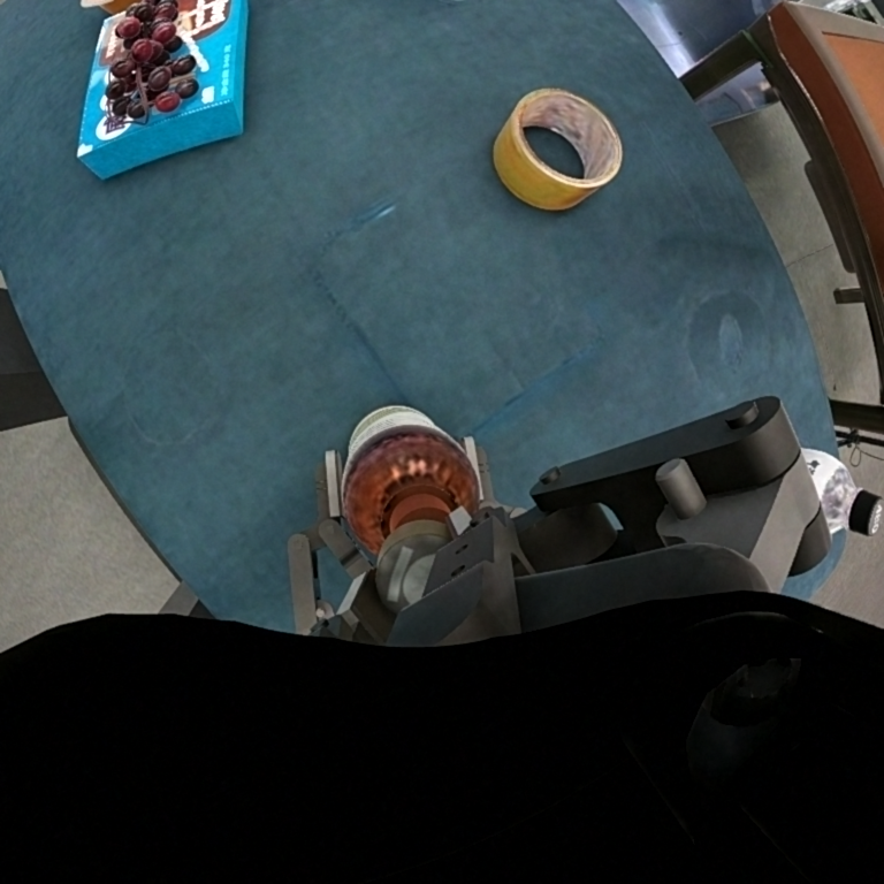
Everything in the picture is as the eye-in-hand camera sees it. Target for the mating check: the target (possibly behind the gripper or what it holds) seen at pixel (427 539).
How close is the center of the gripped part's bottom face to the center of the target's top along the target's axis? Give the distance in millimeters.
15.3 mm
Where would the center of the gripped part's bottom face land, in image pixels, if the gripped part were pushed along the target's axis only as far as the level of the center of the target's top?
(419, 546)
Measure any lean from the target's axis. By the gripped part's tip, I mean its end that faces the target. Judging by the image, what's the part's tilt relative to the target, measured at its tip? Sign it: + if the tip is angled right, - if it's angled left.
4°
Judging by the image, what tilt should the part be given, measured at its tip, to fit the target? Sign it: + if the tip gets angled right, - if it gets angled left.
-4°
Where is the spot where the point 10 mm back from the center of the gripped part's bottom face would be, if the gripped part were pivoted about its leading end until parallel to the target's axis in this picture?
(429, 578)
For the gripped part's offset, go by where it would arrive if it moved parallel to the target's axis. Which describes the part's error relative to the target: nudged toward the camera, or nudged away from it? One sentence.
It's nudged away from the camera.
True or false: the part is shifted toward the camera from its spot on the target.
False
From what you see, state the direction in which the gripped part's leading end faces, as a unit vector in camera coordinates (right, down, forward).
[-0.05, -0.02, 1.00]
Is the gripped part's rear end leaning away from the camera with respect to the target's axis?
no
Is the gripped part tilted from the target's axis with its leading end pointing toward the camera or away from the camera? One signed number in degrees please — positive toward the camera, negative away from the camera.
-11
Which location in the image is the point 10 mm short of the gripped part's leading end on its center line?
(425, 574)
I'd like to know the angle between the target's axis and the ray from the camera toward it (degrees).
24
